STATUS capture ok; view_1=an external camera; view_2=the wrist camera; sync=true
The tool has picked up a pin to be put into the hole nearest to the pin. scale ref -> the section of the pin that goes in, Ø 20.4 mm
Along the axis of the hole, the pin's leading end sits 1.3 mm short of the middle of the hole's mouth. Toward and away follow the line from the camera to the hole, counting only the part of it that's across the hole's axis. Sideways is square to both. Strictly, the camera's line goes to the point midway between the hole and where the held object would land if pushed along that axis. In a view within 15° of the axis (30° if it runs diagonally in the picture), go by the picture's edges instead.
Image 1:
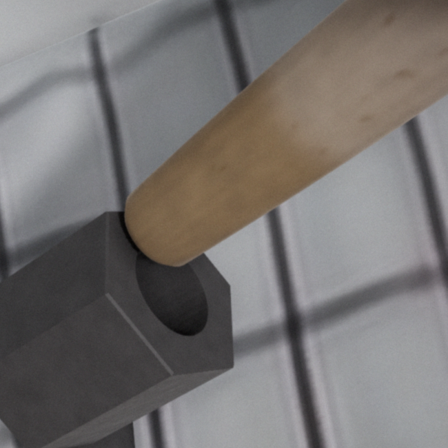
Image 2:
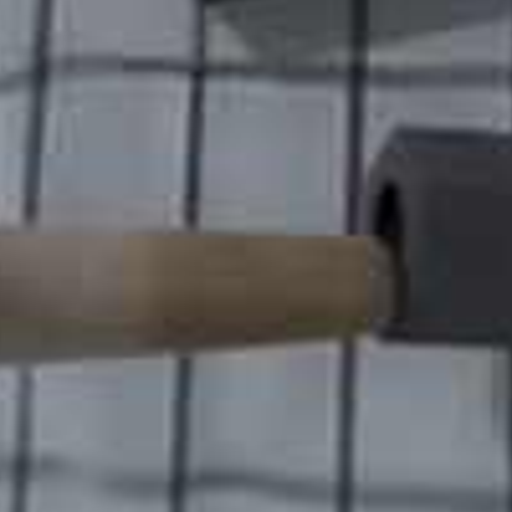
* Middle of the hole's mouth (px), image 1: x=172, y=289
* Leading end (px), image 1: x=148, y=235
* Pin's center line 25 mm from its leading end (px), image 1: x=235, y=169
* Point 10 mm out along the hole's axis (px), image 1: x=208, y=267
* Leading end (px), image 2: x=387, y=286
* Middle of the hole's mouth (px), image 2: x=386, y=234
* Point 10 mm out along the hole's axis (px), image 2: x=334, y=231
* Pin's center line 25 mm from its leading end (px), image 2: x=253, y=289
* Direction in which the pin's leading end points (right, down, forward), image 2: [0.99, 0.00, 0.15]
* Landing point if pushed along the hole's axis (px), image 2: x=394, y=286
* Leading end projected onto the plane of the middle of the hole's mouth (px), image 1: x=144, y=238
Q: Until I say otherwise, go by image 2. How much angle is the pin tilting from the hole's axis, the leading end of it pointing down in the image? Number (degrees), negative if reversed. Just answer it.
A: -4
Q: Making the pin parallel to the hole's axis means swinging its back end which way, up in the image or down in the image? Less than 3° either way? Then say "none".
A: Up
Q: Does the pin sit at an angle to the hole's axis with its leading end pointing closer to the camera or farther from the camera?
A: Farther
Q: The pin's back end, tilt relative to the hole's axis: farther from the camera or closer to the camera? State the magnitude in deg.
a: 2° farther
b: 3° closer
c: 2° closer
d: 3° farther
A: c
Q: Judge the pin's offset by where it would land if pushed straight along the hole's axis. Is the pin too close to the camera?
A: Yes.
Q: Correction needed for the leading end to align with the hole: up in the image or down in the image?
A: Up
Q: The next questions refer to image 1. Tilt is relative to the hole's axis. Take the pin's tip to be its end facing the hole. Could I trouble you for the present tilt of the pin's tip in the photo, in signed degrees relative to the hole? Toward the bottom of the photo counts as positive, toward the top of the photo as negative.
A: +4°
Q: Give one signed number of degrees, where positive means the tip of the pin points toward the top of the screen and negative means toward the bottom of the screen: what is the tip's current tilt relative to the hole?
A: -4
